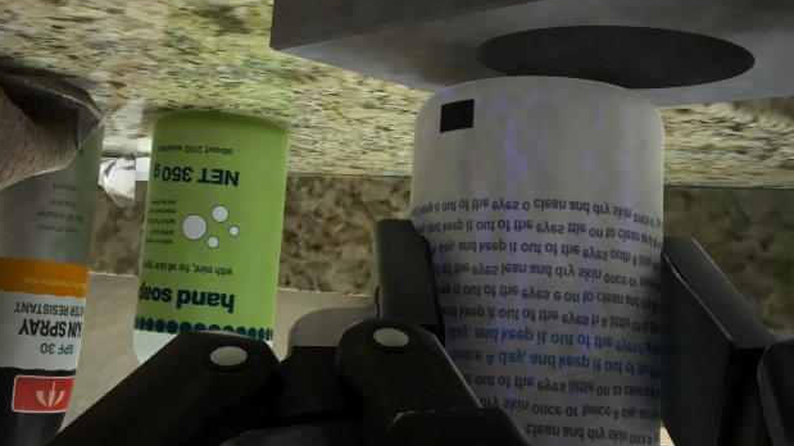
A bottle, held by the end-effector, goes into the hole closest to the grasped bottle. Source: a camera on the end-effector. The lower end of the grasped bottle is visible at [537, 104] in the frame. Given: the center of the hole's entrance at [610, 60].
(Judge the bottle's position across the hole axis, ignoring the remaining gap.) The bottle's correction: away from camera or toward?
Toward the camera.
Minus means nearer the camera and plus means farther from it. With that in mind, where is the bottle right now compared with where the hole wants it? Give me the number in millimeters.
+12.7 mm
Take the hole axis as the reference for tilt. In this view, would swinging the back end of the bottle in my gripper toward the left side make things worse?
No
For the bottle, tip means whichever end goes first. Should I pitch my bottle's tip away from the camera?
No.
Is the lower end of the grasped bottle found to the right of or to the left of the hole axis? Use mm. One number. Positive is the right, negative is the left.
-10.1
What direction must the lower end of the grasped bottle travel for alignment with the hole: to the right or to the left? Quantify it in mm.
10.1 mm right
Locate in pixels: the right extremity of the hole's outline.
[753, 66]
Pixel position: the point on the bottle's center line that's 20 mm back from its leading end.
[532, 231]
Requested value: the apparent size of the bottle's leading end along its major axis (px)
234
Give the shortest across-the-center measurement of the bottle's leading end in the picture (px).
61
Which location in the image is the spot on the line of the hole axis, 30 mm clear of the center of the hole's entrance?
[597, 270]
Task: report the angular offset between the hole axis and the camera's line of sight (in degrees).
76.7
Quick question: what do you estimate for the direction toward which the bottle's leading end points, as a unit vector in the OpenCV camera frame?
[0.07, -0.98, 0.19]
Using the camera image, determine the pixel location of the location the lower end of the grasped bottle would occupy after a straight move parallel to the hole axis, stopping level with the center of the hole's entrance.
[539, 77]
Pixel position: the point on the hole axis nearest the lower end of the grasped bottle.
[608, 90]
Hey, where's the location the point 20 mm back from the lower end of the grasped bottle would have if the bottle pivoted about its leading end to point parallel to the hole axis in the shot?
[528, 232]
